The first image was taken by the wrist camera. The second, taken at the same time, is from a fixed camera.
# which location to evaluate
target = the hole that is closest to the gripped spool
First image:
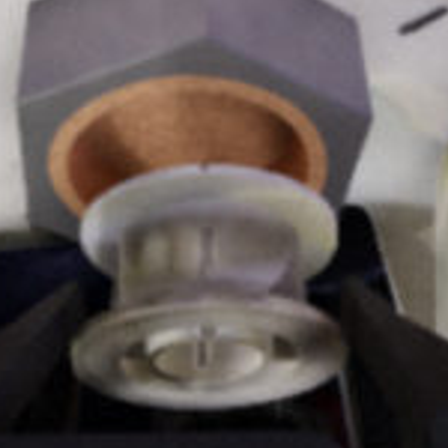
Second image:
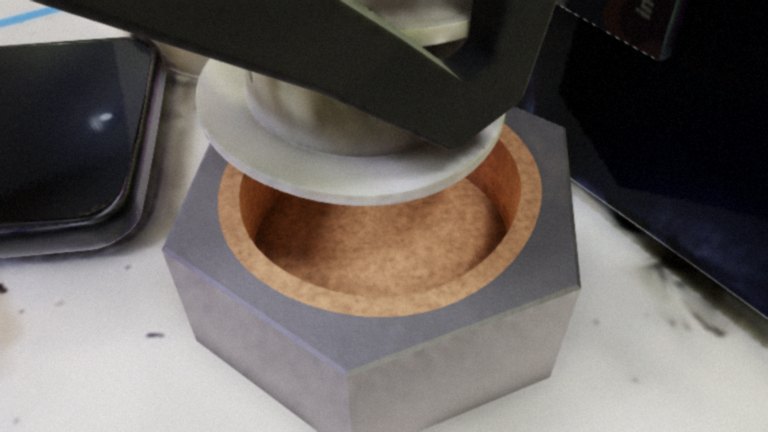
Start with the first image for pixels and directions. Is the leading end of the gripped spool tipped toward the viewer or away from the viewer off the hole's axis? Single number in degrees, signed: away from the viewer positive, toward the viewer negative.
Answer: -5

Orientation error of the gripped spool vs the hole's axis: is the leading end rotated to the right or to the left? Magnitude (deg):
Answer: 1 deg right

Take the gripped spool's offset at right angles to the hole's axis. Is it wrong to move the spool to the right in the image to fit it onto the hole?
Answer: Yes

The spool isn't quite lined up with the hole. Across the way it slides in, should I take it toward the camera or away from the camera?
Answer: away

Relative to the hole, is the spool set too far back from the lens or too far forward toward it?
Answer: Too far forward toward the lens, 3.1 mm.
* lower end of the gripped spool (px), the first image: [211, 235]
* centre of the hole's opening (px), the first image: [190, 175]
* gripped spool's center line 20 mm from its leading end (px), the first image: [211, 317]
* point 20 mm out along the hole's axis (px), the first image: [191, 244]
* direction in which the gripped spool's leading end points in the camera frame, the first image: [-0.01, -0.85, 0.52]
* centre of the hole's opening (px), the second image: [380, 181]
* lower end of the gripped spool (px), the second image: [354, 98]
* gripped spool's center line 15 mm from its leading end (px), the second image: [358, 28]
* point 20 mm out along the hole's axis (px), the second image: [380, 105]
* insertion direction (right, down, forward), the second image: [0.00, 0.68, 0.73]
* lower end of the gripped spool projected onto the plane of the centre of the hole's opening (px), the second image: [357, 173]
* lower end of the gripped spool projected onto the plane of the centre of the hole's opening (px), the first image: [208, 167]
